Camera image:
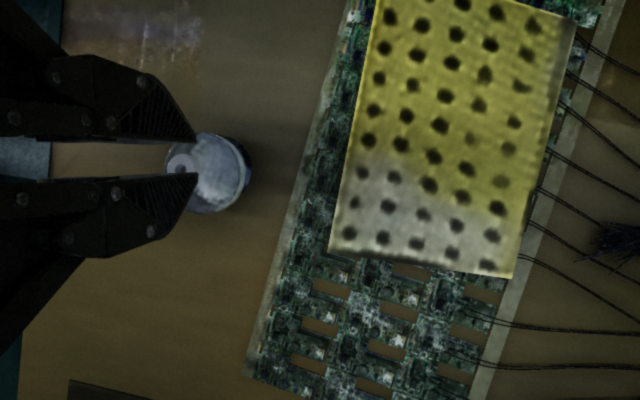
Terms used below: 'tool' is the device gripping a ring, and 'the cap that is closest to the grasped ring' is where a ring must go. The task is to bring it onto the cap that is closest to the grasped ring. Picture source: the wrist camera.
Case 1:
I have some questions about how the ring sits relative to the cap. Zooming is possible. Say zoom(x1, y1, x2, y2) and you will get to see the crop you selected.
zoom(130, 110, 300, 280)
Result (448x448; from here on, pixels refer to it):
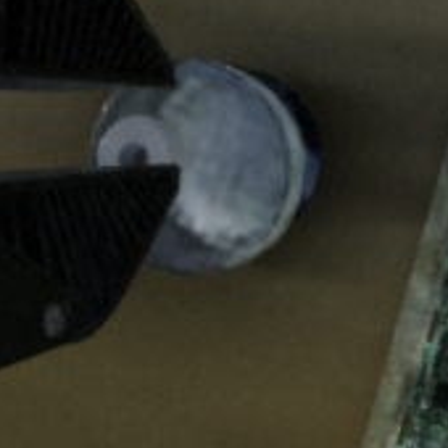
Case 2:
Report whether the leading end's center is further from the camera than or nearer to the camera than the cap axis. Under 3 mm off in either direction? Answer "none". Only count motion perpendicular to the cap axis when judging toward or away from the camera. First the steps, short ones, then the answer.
Leading end at x=148, y=161, cap at x=186, y=167
Gap along the axis ≈ 31.5 mm
Pushed straight on, it lands at x=219, y=162
Its miss has a component of 33.5 px nearer to the camera
Scale that way ≈ 4.44 px/mm
Offset = 33.5 / 4.44 = 7.5 mm
Answer: Nearer
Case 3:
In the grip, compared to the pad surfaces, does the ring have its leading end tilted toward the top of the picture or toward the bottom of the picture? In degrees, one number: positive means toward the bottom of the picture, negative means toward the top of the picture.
7
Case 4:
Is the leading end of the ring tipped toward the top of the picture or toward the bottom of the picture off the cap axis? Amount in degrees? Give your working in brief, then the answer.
Leading end at x=148, y=161
10 mm back along its center line: x=118, y=156
If it were straight, that would be at x=120, y=160
The difference has a component of 4.8 px toward the top of the picture
At about 5.75 px/mm, that's 4.8 / 5.75 = 0.8 mm
Its tail end leans asin(0.8 / 10) = 5° that way, so its leading end points toward the bottom of the picture
Answer: Down, 5°
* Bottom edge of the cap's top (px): x=186, y=276
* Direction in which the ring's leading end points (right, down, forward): [0.20, 0.03, 0.98]
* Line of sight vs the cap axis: 25°
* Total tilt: 5°
